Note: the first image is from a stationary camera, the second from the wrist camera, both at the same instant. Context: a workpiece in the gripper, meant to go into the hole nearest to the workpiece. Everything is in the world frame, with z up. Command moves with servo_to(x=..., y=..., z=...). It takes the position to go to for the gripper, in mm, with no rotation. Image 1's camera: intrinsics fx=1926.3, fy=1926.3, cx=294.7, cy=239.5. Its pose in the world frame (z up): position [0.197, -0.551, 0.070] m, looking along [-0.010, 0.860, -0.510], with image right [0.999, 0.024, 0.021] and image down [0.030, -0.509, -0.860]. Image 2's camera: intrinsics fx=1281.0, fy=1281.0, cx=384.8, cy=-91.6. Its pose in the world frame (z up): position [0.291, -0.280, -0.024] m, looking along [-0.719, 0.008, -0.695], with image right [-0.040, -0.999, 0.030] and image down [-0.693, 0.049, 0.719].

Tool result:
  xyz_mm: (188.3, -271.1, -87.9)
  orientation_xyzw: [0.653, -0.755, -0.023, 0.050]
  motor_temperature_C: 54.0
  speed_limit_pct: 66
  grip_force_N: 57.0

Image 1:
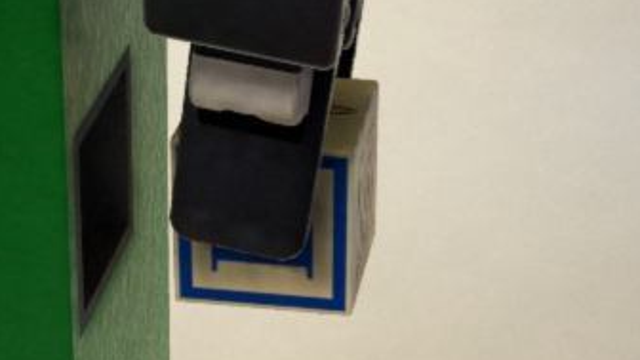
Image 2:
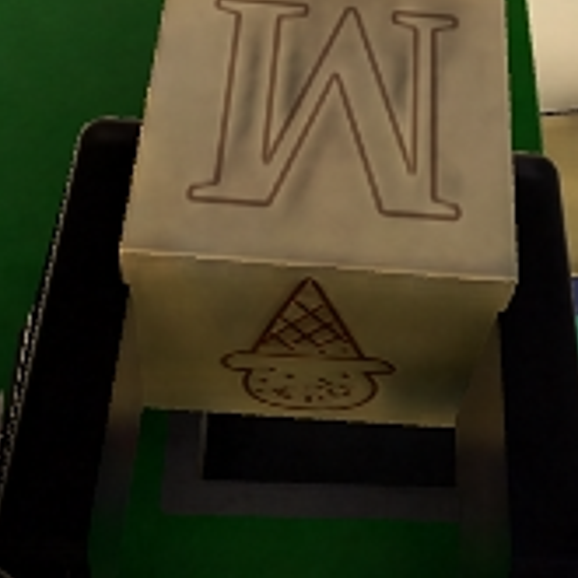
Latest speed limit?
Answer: 66%
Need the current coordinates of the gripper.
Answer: (188.3, -271.1, -87.9)
